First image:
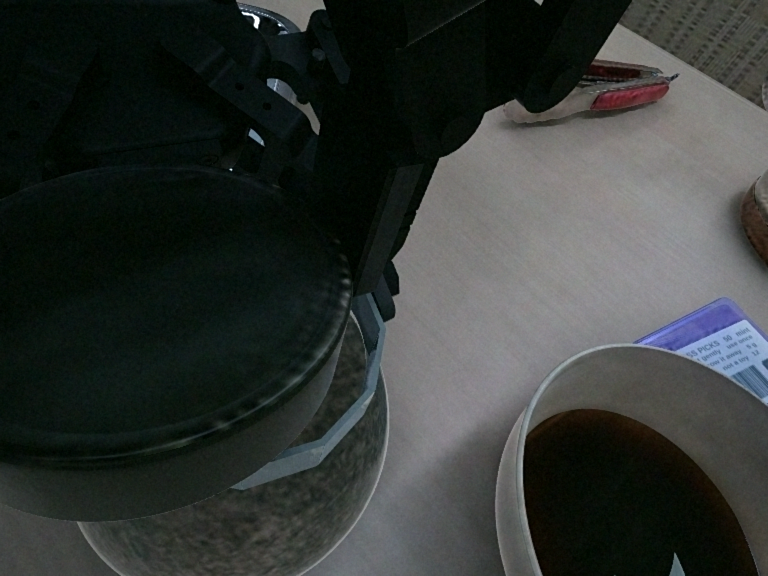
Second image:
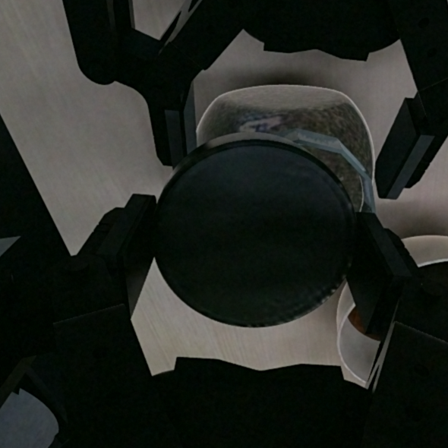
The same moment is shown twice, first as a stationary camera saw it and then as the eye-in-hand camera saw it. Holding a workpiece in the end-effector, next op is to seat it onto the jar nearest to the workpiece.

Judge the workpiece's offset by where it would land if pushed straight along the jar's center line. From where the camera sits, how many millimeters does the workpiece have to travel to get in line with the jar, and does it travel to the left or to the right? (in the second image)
17 mm, to the right
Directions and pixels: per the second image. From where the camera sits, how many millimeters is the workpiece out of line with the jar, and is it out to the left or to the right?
17 mm, to the left
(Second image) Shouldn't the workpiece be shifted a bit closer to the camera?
No
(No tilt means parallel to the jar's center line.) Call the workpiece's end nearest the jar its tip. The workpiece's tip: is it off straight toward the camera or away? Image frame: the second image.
Away, by 9°.
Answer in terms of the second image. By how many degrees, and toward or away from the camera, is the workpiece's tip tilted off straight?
9 degrees, away from the camera.
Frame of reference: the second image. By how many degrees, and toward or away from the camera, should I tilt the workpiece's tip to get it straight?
9 degrees, toward the camera.
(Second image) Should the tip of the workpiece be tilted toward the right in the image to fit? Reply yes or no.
yes
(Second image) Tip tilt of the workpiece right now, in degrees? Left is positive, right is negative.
+3°
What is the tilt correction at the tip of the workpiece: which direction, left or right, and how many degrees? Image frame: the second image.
Right, 3°
